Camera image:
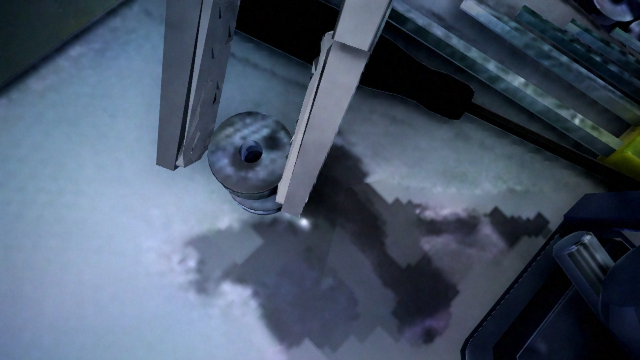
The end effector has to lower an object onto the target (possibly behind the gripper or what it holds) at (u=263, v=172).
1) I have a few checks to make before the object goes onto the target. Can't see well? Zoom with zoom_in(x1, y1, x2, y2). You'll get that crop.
zoom_in(160, 100, 310, 250)
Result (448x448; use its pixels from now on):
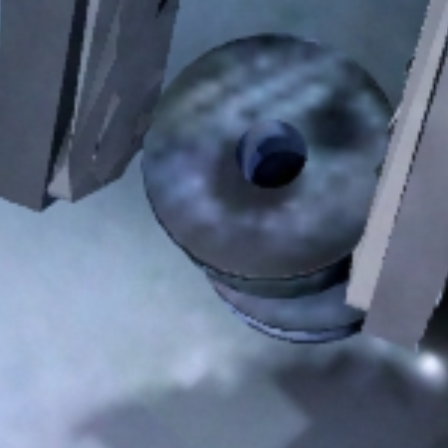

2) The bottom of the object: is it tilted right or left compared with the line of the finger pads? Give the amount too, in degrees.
0°

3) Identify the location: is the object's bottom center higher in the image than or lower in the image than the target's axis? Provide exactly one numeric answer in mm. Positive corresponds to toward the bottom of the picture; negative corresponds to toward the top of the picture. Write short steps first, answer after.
Bottom at [284, 181], target at [309, 217]
Gap along the axis ≈ 3.9 mm
Pushed straight on, it lands at [286, 191]
Its miss has a component of 24.9 px toward the top of the picture
Scale that way ≈ 10.3 px/mm
Offset = 24.9 / 10.3 = 2.4 mm
Answer: -2.4

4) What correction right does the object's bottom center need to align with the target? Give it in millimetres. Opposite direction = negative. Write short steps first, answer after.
Bottom at [284, 181], target at [309, 217]
Gap along the axis ≈ 3.9 mm
Pushed straight on, it lands at [286, 191]
Its miss has a component of 24.2 px left
Scale that way ≈ 10.68 px/mm
Offset = 24.2 / 10.68 = 2.3 mm
Answer: +2.3

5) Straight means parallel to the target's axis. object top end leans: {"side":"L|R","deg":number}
{"side":"L","deg":4}

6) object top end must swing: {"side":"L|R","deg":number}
{"side":"R","deg":4}
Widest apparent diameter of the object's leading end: 241 px
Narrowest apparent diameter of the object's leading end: 229 px
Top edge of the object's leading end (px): [288, 68]
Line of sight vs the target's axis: 13°
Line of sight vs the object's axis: 17°
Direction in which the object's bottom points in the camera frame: [-0.04, 0.22, 0.98]
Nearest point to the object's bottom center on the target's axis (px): [308, 208]
